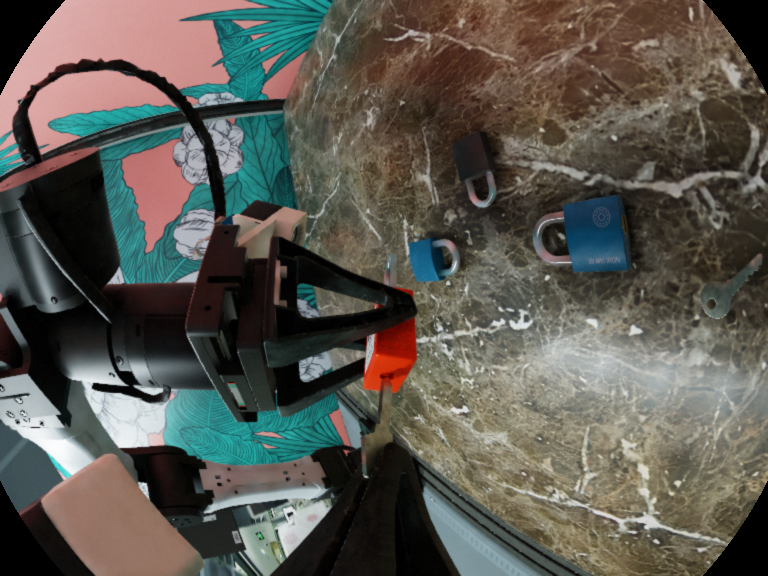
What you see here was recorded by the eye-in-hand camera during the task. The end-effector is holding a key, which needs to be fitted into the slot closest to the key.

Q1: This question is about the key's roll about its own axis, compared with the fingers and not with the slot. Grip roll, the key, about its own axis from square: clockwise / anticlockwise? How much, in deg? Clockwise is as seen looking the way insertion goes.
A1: Can't tell exactly from this view: somewhere between 8 degrees clockwise and 25 degrees anticlockwise. I'd look again from closer, or from another side.
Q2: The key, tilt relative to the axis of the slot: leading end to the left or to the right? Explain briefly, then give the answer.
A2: Leading end at (387, 378)
30 mm back along its center line: (382, 430)
If it were straight, that would be at (386, 435)
The difference has a component of 3.3 px to the left
At about 2.23 px/mm, that's 3.3 / 2.23 = 1.5 mm
Its tail end leans asin(1.5 / 30) = 3° that way, so its leading end points to the right
Answer: Right
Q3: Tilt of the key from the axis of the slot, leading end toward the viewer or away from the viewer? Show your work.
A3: If it were straight, the key would be seen about 62° from end-on
It's seen about 52° from end-on
Its tail end leans 62 - 52 = 10° toward the viewer, so its leading end points away from the viewer
Answer: Away
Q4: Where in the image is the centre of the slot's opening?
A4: (387, 376)
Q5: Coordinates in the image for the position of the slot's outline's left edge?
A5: (379, 376)
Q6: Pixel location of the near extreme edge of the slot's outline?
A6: (387, 372)
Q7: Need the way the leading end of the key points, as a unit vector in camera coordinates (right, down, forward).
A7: [0.07, -0.56, 0.82]
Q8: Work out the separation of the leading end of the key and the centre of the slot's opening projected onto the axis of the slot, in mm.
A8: 1.6 mm
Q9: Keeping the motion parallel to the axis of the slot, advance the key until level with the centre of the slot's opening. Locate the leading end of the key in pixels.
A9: (387, 376)
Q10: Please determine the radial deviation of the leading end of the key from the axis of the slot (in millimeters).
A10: 0.4 mm
